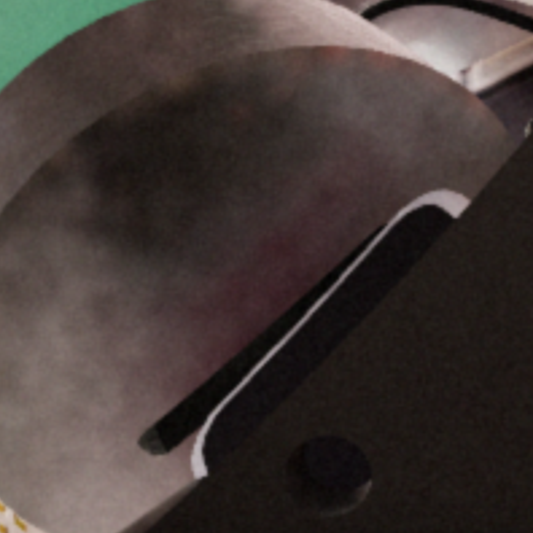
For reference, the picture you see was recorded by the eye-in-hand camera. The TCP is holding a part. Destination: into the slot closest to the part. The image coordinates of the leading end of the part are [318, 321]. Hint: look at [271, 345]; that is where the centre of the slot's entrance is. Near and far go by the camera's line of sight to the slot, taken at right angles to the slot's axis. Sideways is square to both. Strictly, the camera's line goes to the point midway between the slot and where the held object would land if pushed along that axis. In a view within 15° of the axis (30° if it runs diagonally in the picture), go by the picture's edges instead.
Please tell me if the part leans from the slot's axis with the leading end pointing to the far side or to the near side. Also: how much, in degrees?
12 degrees to the far side
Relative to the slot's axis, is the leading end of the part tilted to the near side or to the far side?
Far side
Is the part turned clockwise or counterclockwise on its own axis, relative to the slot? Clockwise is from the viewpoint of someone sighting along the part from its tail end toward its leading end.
Counterclockwise
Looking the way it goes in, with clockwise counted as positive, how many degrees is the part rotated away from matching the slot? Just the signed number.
-6
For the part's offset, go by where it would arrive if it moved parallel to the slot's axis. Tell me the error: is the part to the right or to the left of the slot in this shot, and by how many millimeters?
To the right, 11.4 millimeters
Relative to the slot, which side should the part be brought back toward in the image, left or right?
Left
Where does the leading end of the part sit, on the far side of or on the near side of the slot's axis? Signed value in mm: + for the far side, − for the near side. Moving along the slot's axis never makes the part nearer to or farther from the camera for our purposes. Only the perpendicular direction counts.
-15.0
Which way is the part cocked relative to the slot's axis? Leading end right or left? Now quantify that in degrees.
2 degrees right
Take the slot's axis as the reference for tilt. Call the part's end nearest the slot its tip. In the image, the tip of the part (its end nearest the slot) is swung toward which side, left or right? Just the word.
right
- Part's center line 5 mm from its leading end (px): [324, 331]
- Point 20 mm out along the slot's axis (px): [306, 396]
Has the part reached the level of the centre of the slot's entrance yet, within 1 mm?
No
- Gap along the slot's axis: 18.0 mm
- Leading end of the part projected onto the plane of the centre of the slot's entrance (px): [285, 277]
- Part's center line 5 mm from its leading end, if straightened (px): [328, 334]
